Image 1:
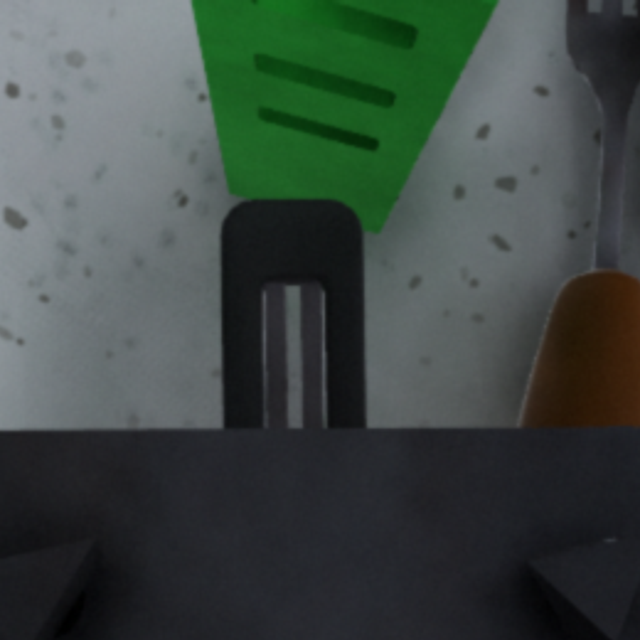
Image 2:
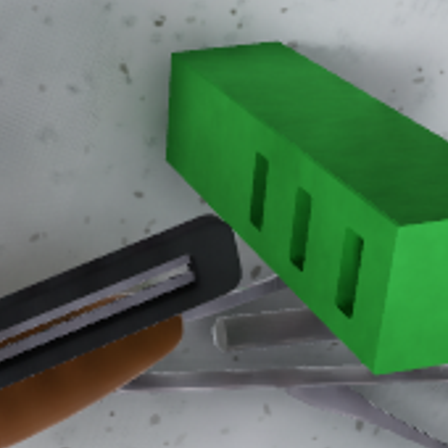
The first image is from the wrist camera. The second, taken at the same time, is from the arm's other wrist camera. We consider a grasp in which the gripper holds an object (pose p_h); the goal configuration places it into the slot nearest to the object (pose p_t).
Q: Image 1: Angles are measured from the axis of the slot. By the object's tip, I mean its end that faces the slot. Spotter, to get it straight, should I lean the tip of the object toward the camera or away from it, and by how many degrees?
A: Toward the camera, 4°
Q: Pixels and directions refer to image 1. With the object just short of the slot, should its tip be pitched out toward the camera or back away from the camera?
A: Out toward the camera
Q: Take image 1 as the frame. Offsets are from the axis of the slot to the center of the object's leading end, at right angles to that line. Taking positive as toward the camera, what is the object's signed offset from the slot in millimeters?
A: +3.6 mm
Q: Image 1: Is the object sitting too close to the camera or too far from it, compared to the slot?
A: Too close
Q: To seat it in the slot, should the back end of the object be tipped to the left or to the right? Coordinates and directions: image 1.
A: left
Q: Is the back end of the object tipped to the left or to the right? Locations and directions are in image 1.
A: right
